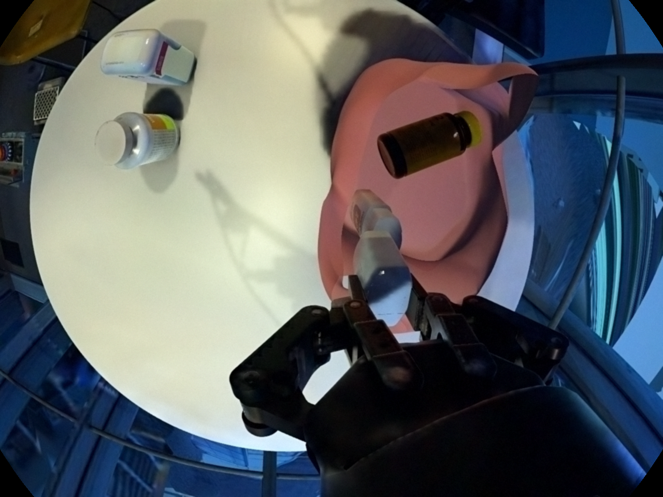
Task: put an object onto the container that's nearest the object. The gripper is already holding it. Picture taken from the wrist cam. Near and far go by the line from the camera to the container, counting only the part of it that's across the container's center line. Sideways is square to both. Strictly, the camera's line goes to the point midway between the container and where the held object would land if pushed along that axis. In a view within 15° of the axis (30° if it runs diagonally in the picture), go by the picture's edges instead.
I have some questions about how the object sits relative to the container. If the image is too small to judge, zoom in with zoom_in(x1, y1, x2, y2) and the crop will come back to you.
zoom_in(320, 190, 450, 320)
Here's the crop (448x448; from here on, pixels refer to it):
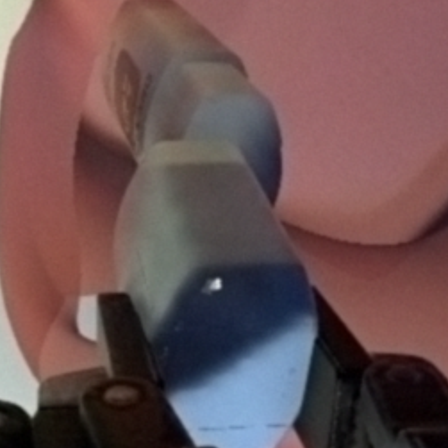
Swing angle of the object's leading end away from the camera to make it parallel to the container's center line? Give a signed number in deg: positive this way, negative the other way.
3
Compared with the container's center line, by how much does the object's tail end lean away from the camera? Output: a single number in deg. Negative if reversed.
3
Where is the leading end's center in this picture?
(184, 240)
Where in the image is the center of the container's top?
(228, 179)
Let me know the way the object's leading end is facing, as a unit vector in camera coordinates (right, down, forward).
[-0.04, -0.49, 0.87]
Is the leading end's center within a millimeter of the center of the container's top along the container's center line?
no
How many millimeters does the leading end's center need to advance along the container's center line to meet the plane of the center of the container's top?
21.2 mm
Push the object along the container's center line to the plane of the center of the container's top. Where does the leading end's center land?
(163, 198)
